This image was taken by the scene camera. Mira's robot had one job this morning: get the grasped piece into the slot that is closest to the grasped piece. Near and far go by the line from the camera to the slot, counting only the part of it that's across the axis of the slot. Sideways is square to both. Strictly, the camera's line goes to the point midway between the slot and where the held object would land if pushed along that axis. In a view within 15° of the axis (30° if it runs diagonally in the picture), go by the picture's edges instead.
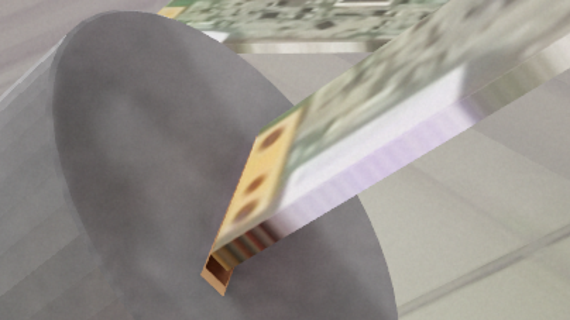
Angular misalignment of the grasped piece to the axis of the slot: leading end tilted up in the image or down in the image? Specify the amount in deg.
3 degrees up

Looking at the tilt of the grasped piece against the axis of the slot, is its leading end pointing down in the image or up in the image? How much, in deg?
3 degrees up

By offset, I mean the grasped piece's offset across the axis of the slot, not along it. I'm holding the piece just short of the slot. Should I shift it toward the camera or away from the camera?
I should shift it toward the camera.

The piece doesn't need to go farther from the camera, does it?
No, it doesn't.

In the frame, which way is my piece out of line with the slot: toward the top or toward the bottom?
top

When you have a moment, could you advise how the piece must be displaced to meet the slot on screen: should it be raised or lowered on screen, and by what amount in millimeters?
Lowered, 2 mm

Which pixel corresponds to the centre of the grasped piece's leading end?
(243, 196)

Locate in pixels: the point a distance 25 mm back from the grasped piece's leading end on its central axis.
(365, 118)

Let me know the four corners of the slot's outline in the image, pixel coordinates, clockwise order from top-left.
(255, 143), (272, 160), (225, 286), (205, 267)

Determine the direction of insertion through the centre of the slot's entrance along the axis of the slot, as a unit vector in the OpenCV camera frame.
[-0.65, 0.46, 0.60]

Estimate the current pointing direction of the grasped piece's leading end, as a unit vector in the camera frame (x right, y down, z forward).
[-0.69, 0.42, 0.59]

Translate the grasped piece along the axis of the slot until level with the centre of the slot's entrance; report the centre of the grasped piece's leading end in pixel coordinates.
(237, 200)

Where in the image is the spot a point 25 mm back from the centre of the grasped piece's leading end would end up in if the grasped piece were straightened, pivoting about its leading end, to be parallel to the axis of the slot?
(360, 112)
